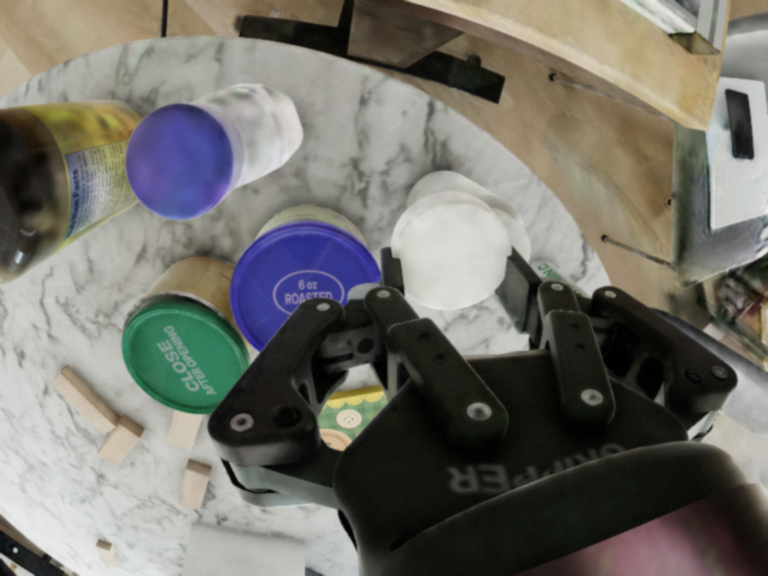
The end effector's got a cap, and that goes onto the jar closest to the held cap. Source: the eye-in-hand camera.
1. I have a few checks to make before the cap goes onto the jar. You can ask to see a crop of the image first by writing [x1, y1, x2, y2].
[310, 100, 600, 390]
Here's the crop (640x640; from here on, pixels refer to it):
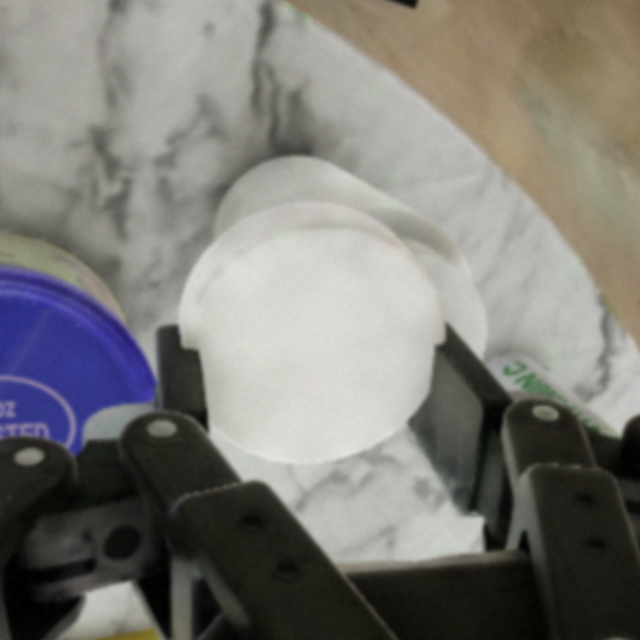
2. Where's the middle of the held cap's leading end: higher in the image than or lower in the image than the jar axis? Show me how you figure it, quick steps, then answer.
Leading end at [304, 321], jar at [401, 344]
Gap along the axis ≈ 12.8 mm
Pushed straight on, it lands at [288, 300]
Its miss has a component of 47.2 px toward the top of the picture
Scale that way ≈ 4.58 px/mm
Offset = 47.2 / 4.58 = 10.3 mm
=> Higher
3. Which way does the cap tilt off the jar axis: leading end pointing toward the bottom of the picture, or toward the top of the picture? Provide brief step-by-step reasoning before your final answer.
Leading end at [304, 321]
10 mm back along its center line: [314, 342]
If it were straight, that would be at [318, 339]
The difference has a component of 3.3 px toward the bottom of the picture
At about 5.28 px/mm, that's 3.3 / 5.28 = 0.6 mm
Its back end leans asin(0.6 / 10) = 3° that way, so its leading end points toward the top of the picture
=> Up
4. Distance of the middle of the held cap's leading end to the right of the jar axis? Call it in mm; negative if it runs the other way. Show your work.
Leading end at [304, 321], jar at [401, 344]
Gap along the axis ≈ 12.8 mm
Pushed straight on, it lands at [288, 300]
Its miss has a component of 117.5 px to the left
Scale that way ≈ 4.58 px/mm
Offset = 117.5 / 4.58 = 25.7 mm
=> -25.7
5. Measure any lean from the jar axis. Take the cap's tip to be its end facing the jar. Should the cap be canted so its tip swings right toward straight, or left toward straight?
Left
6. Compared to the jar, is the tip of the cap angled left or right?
Right.
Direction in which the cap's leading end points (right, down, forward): [-0.04, -0.48, 0.87]
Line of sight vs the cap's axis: 25°
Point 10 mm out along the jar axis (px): [418, 361]
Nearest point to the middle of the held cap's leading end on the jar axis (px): [424, 367]
